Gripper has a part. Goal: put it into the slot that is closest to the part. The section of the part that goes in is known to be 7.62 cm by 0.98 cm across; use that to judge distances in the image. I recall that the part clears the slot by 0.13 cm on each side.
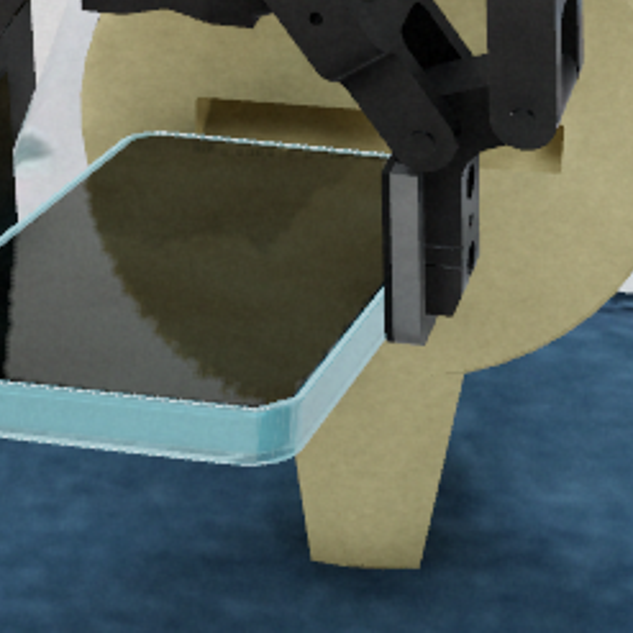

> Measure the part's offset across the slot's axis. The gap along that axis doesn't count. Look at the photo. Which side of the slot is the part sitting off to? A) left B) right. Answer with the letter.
A

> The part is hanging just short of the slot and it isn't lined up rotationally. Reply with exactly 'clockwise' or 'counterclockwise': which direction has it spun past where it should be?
counterclockwise

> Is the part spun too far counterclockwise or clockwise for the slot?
Counterclockwise

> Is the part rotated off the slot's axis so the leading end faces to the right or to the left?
right

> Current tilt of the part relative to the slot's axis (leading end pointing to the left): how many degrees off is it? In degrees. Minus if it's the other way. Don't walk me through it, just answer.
-11

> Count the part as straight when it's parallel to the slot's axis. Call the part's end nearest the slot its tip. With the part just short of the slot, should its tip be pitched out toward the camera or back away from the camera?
Out toward the camera

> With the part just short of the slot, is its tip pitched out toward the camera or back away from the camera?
Back away from the camera
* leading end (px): [309, 167]
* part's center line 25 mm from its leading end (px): [276, 200]
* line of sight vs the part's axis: 22 deg
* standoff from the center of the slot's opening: 14.2 mm
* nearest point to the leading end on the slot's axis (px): [372, 170]
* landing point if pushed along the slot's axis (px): [317, 132]
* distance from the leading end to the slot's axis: 13.3 mm
